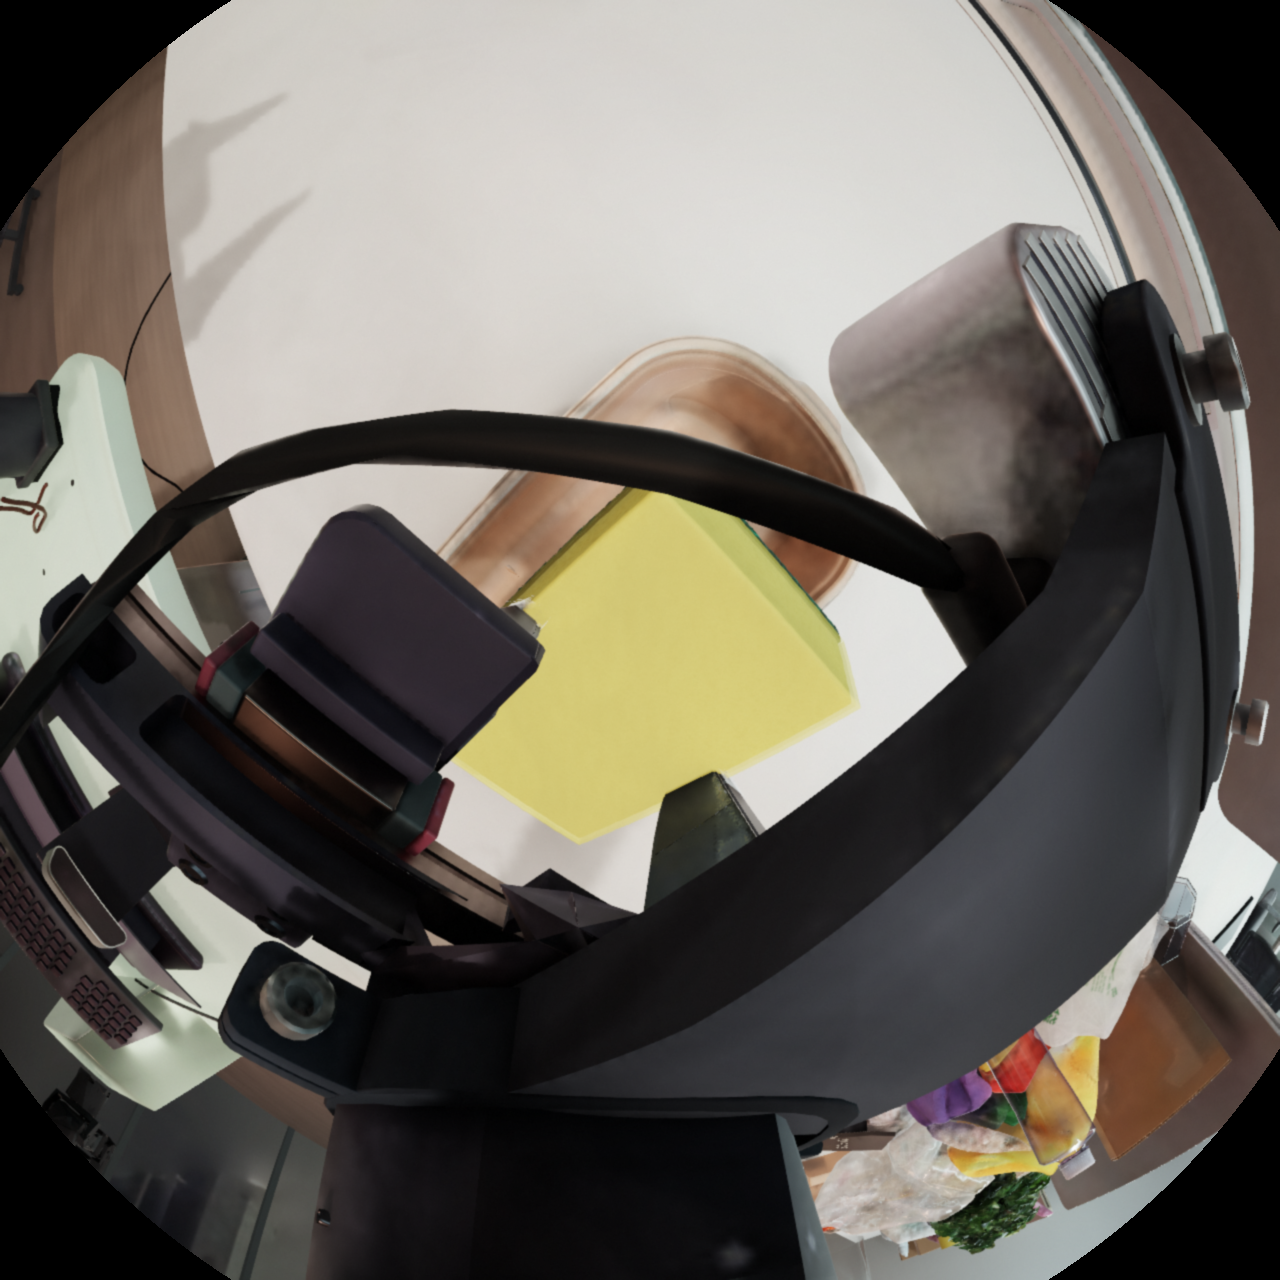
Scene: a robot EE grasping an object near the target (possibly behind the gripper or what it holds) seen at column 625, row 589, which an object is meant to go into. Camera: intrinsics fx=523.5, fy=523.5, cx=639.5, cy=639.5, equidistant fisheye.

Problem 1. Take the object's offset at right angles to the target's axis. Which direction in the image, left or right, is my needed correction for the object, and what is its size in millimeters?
Right, 0.7 mm
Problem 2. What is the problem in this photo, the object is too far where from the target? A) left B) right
A
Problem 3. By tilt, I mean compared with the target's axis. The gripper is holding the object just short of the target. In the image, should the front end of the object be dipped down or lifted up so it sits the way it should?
down
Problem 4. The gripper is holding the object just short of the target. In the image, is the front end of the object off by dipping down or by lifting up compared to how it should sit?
up
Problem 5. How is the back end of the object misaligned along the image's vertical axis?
Tilted down
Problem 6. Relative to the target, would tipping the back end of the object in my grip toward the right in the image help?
Yes
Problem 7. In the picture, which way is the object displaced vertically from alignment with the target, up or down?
Down
